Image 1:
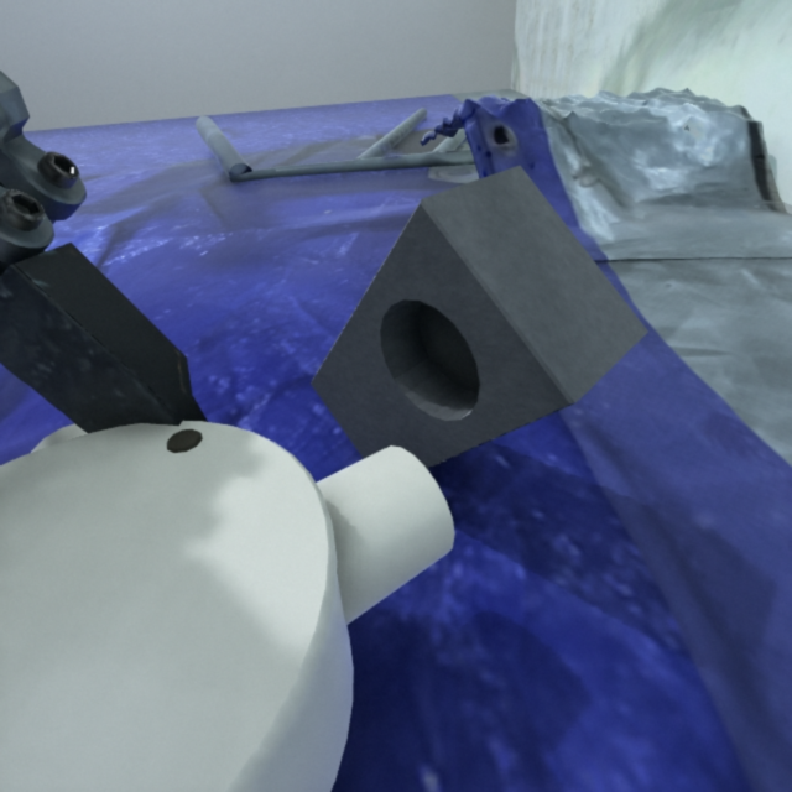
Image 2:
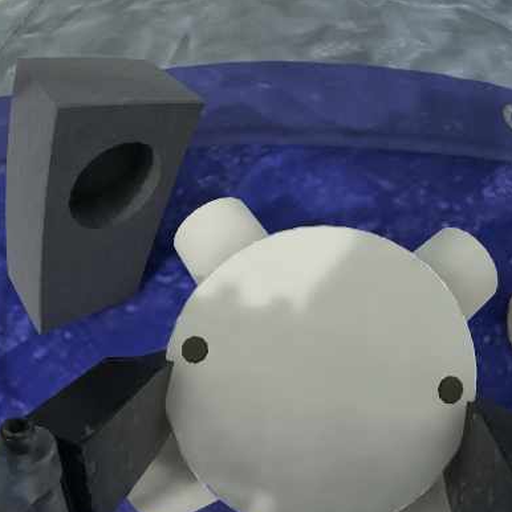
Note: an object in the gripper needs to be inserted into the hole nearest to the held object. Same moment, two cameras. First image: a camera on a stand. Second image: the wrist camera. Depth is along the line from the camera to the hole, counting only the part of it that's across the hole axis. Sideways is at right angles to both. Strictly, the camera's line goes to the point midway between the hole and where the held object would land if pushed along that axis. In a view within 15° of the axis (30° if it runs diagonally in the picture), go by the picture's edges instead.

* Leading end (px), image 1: (416, 498)
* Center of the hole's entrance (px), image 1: (425, 363)
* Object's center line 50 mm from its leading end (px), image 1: (164, 648)
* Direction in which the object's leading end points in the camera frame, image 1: [0.81, -0.36, 0.46]
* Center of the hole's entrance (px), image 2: (117, 188)
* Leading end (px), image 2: (209, 226)
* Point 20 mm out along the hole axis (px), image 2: (156, 234)
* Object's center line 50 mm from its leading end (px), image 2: (308, 367)
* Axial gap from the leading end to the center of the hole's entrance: 18.9 mm
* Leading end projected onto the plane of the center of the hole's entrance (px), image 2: (173, 189)
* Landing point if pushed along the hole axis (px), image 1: (472, 450)
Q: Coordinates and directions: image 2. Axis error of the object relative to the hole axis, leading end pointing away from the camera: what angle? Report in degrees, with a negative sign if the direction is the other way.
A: 4
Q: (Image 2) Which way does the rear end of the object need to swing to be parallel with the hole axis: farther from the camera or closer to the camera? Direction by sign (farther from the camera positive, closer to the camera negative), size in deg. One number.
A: 4
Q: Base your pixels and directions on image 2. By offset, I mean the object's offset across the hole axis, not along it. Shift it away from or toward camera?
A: Toward
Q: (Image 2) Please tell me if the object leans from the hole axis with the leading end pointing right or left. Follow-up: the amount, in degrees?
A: Right, 9°
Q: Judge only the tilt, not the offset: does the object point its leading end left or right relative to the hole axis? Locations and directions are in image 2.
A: Right
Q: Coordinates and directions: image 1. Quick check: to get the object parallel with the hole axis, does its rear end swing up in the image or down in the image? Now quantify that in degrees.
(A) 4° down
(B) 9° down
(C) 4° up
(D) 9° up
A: B
